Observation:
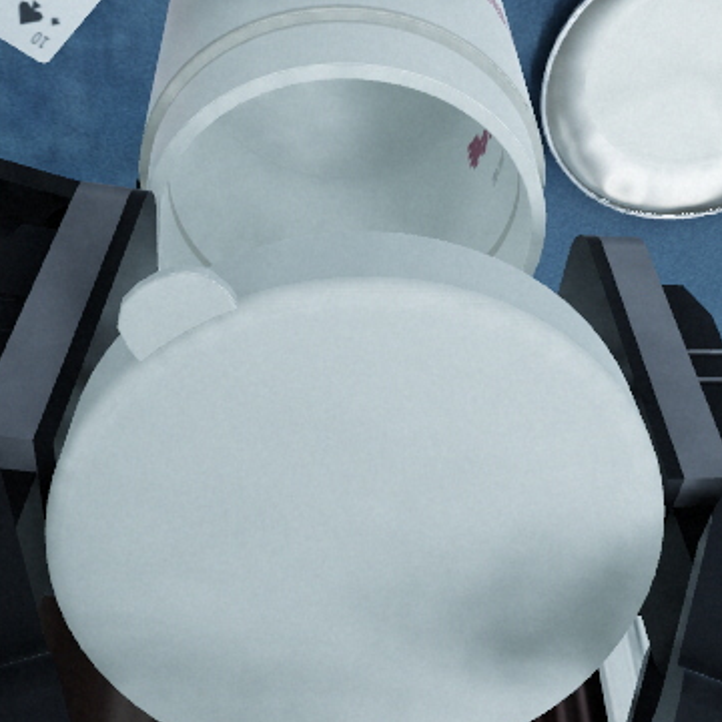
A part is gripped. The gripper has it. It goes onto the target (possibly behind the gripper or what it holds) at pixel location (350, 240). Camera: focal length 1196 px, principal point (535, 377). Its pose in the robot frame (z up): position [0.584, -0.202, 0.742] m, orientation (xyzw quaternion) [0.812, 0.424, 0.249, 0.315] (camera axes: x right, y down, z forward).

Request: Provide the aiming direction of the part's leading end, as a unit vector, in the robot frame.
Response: [0.23, -0.16, -0.96]

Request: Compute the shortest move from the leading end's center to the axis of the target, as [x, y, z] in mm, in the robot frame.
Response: [-0.5, 0.2, 0.0]

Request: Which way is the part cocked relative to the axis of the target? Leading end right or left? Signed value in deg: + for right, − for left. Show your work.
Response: Leading end at (364, 491)
10 mm back along its center line: (367, 558)
If it were straight, that would be at (369, 580)
The difference has a component of 0.5 px left
At about 11.55 px/mm, that's 0.5 / 11.55 = 0.0 mm
Its tail end leans asin(0.0 / 10) = 0° that way
=> 0

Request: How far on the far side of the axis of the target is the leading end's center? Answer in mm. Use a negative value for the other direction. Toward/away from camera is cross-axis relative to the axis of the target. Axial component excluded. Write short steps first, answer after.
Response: Leading end at (364, 491), target at (350, 240)
Gap along the axis ≈ 36.0 mm
Pushed straight on, it lands at (352, 243)
Its miss has a component of 3.6 px away from the camera
Scale that way ≈ 6.77 px/mm
Offset = 3.6 / 6.77 = 0.5 mm
=> 0.5

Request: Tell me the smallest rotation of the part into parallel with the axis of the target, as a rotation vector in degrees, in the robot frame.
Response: [9, 13, 0]

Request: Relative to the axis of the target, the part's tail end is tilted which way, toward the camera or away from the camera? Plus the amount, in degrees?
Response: 16° toward

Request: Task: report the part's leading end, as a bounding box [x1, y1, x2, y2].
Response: [65, 231, 641, 698]

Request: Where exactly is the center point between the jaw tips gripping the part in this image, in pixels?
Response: (365, 291)

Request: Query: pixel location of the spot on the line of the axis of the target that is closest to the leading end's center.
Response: (362, 487)
